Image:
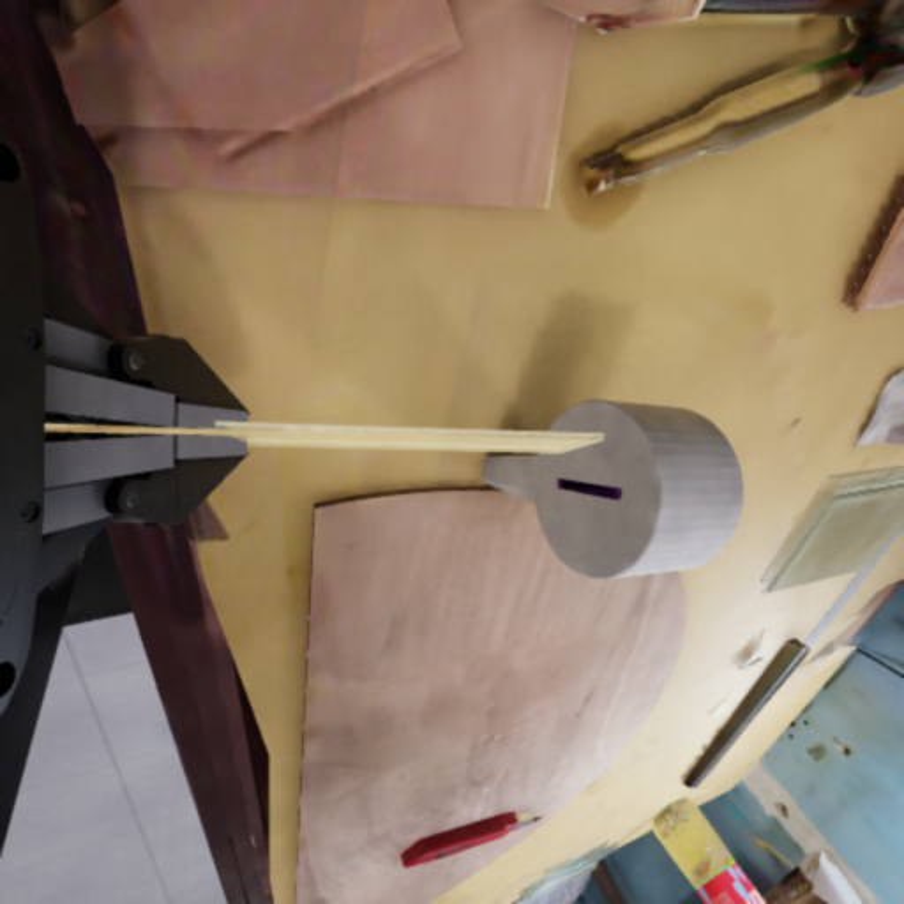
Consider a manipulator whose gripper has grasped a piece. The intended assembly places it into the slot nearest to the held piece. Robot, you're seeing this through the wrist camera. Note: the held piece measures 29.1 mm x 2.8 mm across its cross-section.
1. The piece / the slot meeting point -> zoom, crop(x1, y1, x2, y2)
crop(320, 240, 720, 640)
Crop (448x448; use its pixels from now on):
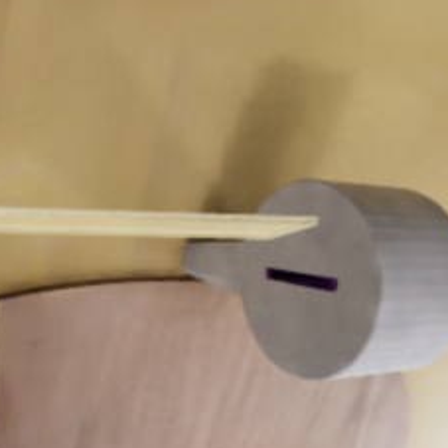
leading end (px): (295, 228)
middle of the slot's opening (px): (298, 278)
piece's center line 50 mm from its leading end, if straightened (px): (166, 223)
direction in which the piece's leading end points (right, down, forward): [0.96, 0.02, 0.28]
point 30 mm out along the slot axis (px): (226, 279)
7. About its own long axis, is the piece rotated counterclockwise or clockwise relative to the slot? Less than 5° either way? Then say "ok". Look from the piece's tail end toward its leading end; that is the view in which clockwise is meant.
counterclockwise
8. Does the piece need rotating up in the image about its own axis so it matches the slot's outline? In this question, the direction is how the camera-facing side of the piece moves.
no
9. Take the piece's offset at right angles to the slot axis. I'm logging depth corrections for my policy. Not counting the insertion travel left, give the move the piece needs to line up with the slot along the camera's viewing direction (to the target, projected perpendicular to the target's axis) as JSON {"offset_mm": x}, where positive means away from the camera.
{"offset_mm": 2.5}
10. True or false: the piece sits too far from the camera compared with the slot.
False
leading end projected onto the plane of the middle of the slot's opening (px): (304, 228)
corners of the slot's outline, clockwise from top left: (270, 268), (331, 278), (330, 290), (269, 278)
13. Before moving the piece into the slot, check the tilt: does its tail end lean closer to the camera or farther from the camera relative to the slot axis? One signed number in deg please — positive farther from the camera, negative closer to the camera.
11
